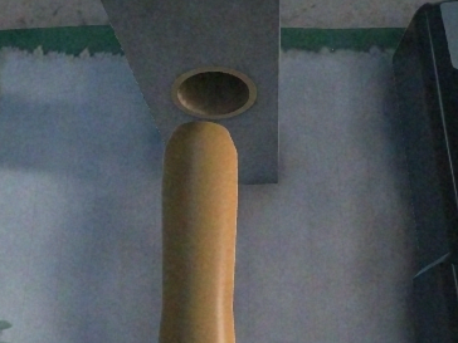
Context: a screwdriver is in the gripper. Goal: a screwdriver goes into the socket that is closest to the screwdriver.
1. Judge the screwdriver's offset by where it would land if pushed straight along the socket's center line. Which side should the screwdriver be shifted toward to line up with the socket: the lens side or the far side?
the far side
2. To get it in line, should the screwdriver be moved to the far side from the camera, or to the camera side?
To the far side from the camera, 6.4 mm.
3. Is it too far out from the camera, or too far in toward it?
Too far in toward the camera, 6.4 mm.
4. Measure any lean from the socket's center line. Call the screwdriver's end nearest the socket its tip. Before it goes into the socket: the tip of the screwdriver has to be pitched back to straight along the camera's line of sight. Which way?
Away from the lens
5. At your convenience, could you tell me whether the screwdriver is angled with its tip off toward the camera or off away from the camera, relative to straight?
Toward
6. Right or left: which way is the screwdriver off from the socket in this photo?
It's off to the left.
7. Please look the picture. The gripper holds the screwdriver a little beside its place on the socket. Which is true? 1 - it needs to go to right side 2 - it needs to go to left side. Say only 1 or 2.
1
